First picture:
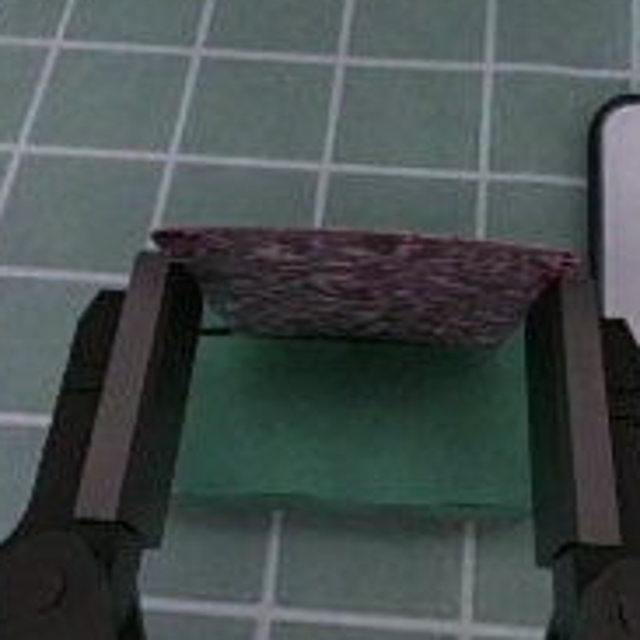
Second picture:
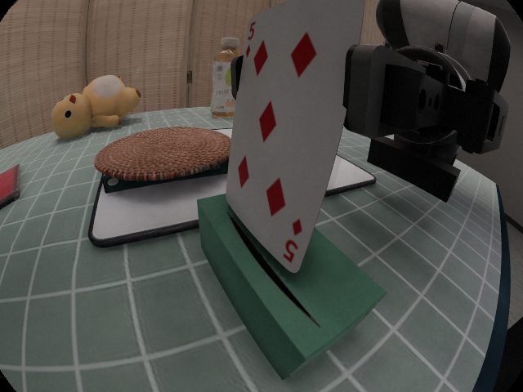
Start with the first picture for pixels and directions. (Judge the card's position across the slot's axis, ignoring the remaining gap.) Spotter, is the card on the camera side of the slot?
Yes

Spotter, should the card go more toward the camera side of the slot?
No

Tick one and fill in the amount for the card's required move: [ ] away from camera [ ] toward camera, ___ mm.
Away from camera, 6.3 mm

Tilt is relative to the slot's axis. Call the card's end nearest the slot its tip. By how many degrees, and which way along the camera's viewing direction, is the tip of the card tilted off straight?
6° away from the camera

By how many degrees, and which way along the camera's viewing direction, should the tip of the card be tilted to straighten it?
6° toward the camera

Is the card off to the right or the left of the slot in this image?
The right

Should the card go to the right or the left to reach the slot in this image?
The left

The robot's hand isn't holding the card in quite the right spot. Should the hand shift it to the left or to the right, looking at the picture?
It should shift it to the left.
